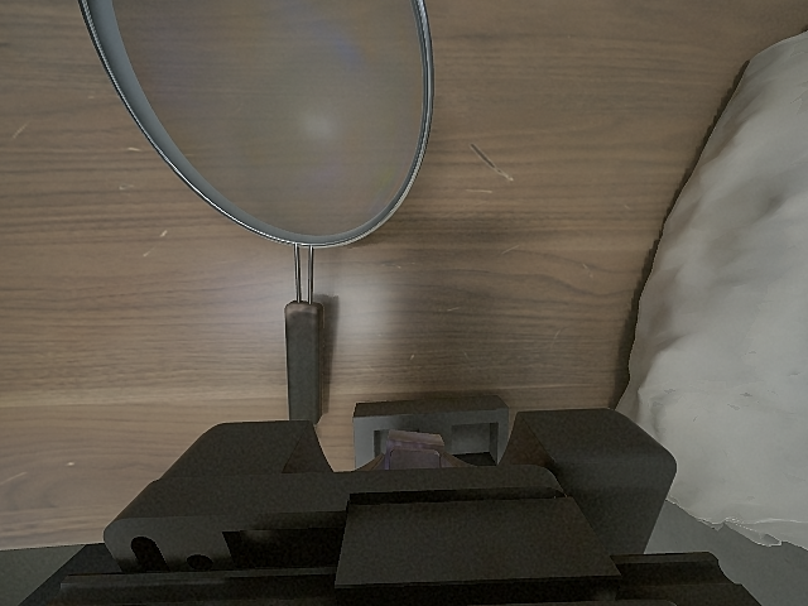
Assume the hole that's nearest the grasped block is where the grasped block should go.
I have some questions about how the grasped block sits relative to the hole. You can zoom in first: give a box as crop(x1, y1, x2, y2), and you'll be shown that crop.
crop(350, 380, 490, 520)
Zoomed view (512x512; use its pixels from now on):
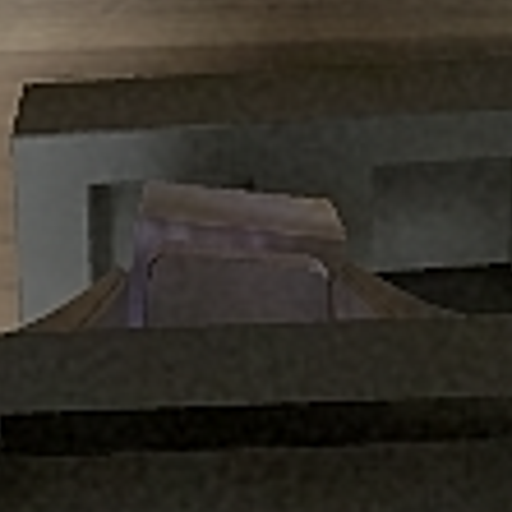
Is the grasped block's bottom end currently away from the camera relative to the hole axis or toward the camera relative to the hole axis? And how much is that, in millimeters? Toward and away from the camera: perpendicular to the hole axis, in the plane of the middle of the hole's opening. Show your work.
Leading end at (230, 293), hole at (178, 260)
Gap along the axis ≈ 19.6 mm
Pushed straight in, it lands at (219, 215)
Its miss has a component of 39.9 px toward the camera
Scale that way ≈ 4.89 px/mm
Offset = 39.9 / 4.89 = 8.2 mm
Answer: 8.2 mm toward
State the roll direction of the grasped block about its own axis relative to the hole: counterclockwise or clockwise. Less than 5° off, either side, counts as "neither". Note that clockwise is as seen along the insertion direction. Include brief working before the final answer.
Across its leading end, its midline runs from (135, 282) to (325, 304)
Matched to the hole, that would run from (134, 296) to (325, 290)
So it's rolled about 7° clockwise
Answer: Clockwise
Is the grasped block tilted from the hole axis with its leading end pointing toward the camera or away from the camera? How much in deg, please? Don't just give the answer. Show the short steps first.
If it were straight, the grasped block would be seen about 40° from end-on
It's seen about 20° from end-on
Its back end leans 40 - 20 = 20° toward the camera, so its leading end points away from the camera
Answer: 20° away
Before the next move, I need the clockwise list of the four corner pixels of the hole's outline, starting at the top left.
(86, 183), (264, 172), (267, 335), (92, 348)
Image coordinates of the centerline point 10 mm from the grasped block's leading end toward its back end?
(231, 320)
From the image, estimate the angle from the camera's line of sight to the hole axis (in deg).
38
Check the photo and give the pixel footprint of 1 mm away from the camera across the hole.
4.9
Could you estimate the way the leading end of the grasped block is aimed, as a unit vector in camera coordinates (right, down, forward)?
[0.01, 0.22, 0.98]
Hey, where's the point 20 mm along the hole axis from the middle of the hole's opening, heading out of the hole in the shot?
(183, 346)
